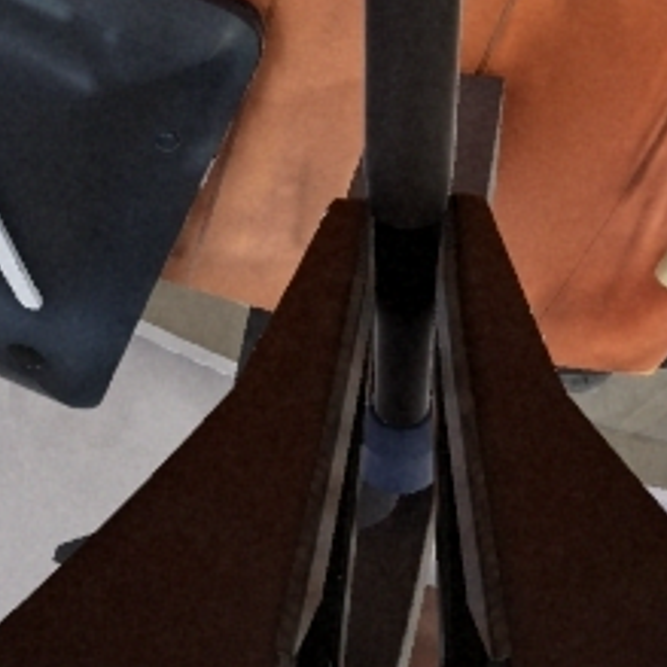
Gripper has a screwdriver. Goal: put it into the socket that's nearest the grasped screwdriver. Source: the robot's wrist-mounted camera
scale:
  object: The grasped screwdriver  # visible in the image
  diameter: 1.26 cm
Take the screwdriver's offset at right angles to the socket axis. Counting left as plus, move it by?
8 mm
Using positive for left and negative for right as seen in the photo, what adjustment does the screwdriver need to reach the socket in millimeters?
+8 mm
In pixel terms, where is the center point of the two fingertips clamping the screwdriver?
x=407, y=224
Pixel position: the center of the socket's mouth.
x=350, y=490
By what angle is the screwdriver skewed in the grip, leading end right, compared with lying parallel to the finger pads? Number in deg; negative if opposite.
0
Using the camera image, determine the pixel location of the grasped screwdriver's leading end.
x=399, y=465
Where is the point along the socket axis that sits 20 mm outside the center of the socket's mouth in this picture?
x=347, y=431
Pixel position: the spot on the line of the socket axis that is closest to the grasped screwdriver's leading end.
x=350, y=478
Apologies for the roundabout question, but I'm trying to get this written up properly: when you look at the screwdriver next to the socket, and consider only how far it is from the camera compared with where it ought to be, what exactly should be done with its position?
Move it closer to the camera
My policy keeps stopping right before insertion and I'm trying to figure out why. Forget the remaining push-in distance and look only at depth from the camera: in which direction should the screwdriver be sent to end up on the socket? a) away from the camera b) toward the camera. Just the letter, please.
b
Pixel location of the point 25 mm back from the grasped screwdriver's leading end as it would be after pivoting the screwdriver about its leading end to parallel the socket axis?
x=401, y=383
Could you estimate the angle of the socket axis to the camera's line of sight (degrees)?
27 deg
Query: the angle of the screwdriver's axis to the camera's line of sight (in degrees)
29 deg
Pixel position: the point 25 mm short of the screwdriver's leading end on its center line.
x=402, y=382
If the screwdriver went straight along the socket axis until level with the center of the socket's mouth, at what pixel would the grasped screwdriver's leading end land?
x=398, y=478
